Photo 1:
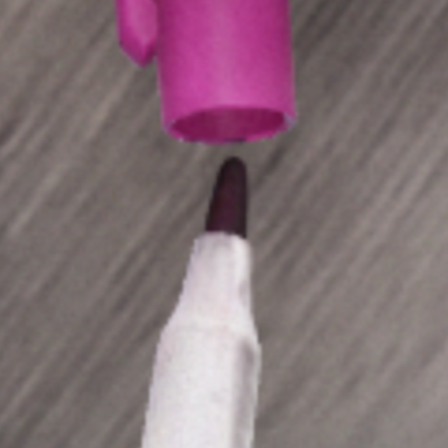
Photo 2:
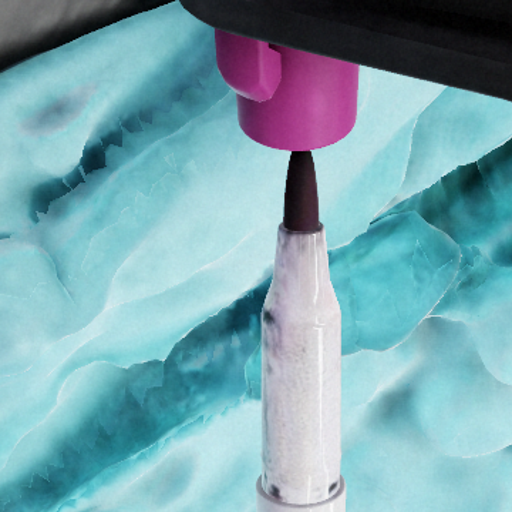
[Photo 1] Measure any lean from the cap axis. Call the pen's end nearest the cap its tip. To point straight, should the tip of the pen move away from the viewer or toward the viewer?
toward

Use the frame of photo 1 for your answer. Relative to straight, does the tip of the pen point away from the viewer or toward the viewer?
away

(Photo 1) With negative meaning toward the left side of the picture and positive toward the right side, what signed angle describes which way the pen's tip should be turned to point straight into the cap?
-11.1°
